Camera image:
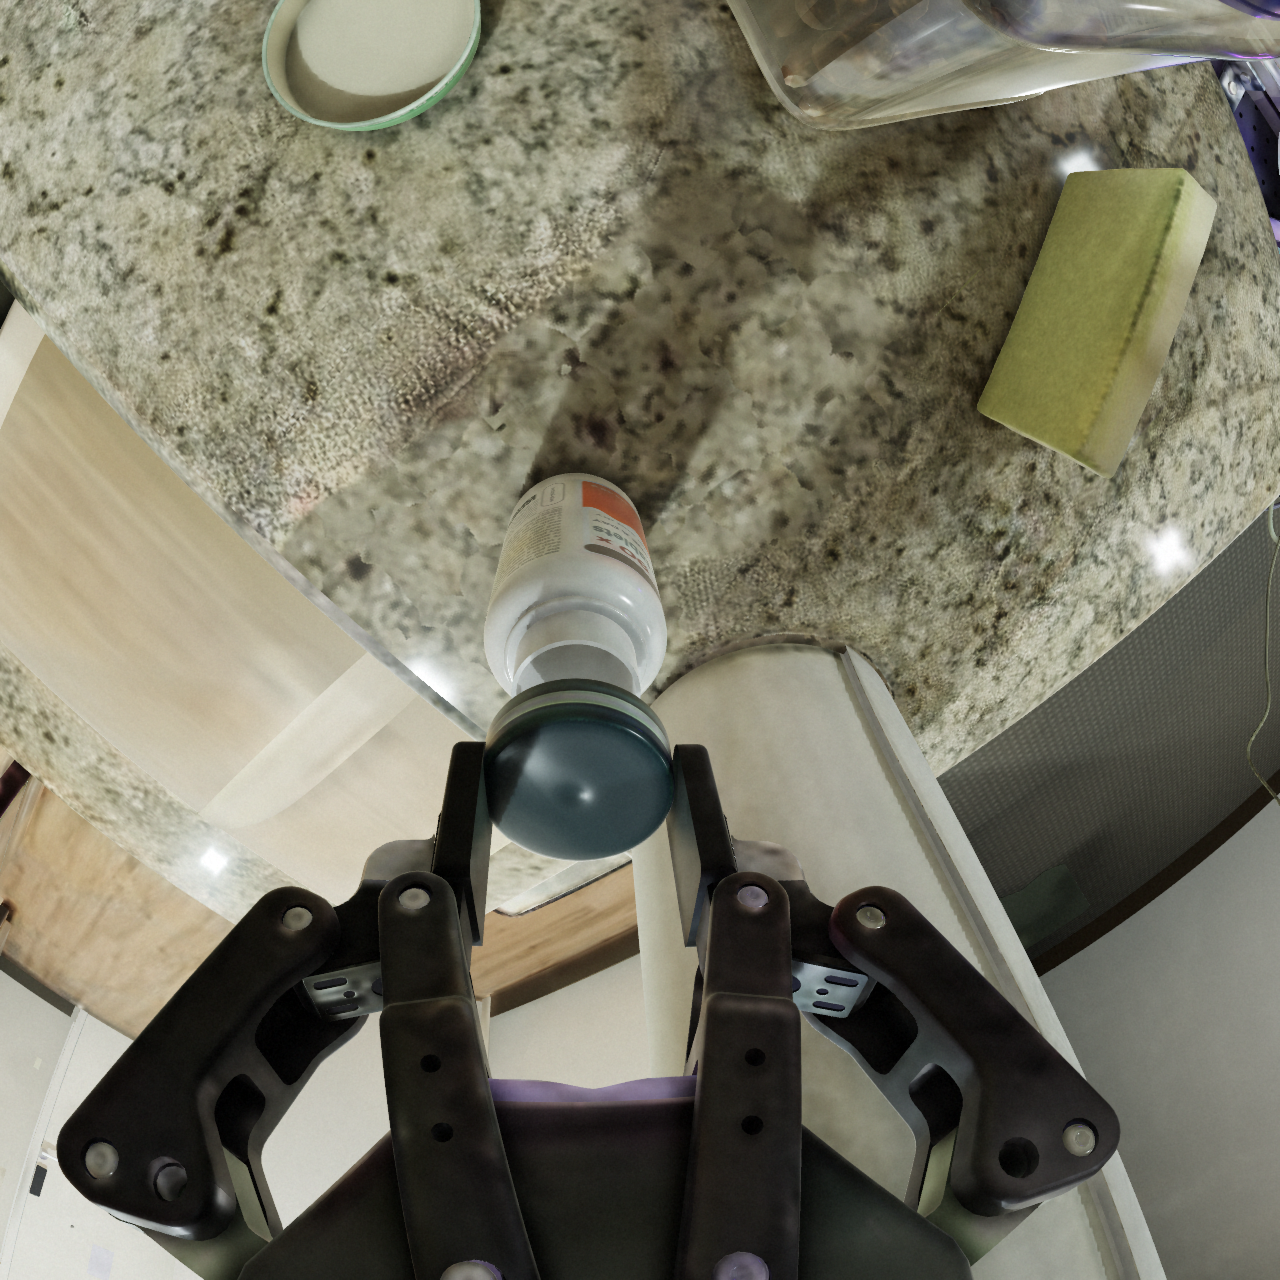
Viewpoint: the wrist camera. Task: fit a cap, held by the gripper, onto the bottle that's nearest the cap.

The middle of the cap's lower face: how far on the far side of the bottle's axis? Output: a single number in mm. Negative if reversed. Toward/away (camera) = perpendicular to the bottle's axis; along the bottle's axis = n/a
+0.2
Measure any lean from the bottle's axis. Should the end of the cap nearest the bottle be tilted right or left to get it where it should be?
left
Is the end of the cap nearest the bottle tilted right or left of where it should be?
right
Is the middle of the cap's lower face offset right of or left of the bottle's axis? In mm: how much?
right, 0.1 mm
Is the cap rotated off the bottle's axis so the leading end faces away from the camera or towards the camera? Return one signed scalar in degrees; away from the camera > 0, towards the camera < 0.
+4
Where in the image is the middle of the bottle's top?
(576, 695)
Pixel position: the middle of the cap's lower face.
(577, 756)
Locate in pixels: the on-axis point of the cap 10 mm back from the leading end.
(576, 786)
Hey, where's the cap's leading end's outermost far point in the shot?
(578, 823)
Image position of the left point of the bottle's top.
(510, 695)
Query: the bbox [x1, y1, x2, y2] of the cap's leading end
[485, 677, 670, 823]
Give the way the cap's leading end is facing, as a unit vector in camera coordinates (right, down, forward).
[-0.06, -0.46, 0.88]
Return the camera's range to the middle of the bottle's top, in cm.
16.1 cm
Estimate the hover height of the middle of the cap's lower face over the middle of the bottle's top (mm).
22.3 mm
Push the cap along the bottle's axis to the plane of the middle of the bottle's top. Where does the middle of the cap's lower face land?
(576, 695)
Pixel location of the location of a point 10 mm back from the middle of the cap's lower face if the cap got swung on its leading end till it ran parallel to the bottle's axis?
(578, 788)
